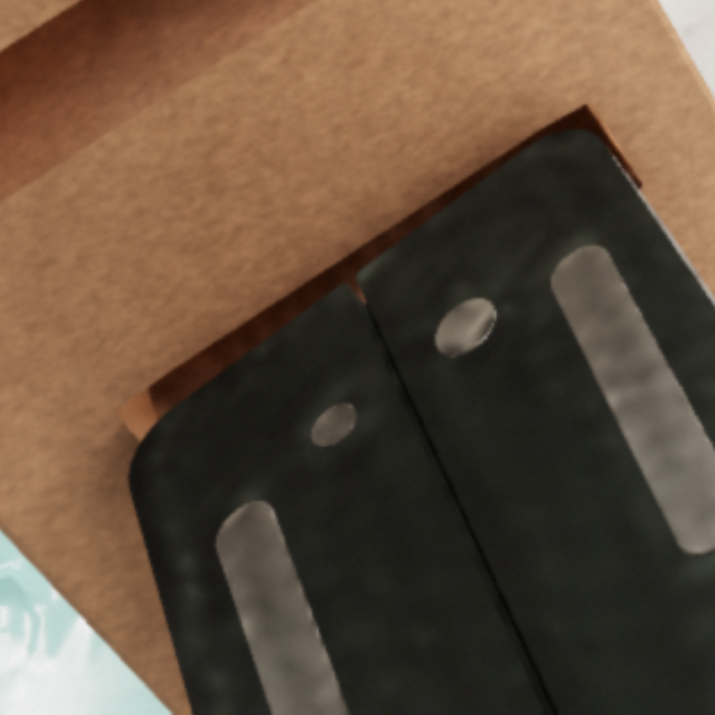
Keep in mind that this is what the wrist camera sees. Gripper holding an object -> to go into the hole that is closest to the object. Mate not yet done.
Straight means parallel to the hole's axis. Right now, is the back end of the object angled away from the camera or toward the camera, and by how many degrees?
Toward the camera, 2 degrees
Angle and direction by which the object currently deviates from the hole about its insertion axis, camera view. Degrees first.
4° counterclockwise
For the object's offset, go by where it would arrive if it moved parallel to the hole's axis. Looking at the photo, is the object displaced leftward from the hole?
Yes
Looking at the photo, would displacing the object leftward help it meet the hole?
No
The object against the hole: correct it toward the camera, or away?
away
